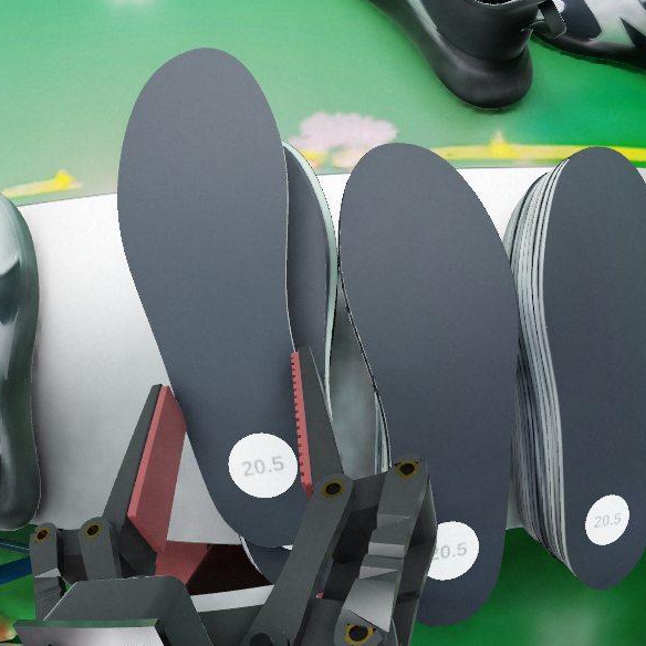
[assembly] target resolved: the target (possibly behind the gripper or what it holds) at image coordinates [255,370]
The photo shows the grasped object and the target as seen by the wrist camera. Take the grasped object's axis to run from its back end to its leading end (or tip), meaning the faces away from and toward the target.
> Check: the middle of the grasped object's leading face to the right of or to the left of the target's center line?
Left
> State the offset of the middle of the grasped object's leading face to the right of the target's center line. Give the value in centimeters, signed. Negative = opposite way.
-1.5
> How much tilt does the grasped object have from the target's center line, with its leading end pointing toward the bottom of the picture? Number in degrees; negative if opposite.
-6.2
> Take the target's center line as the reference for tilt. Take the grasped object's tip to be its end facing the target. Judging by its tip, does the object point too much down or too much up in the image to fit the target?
up
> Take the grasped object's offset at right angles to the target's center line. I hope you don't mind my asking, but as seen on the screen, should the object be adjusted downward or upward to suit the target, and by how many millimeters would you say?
Downward, 30 mm
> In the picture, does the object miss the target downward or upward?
It misses upward in the picture.
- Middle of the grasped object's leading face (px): [214, 299]
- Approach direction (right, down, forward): [0.12, 0.12, 0.98]
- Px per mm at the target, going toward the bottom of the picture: 2.2
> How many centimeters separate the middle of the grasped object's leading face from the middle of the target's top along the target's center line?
Can't tell exactly from nearly end-on: roughly 1.3 to 3.7 cm. A look from the side would help.
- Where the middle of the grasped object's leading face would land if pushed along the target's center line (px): [223, 302]
